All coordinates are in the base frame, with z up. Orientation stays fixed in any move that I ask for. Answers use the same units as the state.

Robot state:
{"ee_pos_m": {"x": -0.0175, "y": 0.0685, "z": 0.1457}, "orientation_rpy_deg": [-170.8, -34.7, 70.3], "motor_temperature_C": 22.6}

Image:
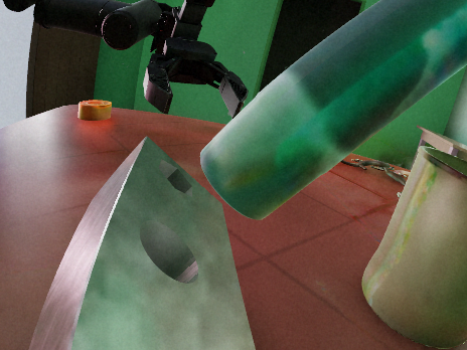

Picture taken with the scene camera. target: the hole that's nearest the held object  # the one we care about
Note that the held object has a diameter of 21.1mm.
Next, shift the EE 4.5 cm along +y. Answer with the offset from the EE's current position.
{"x": 0.0000, "y": 0.0450, "z": 0.0000}

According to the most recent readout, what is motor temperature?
22.6 C
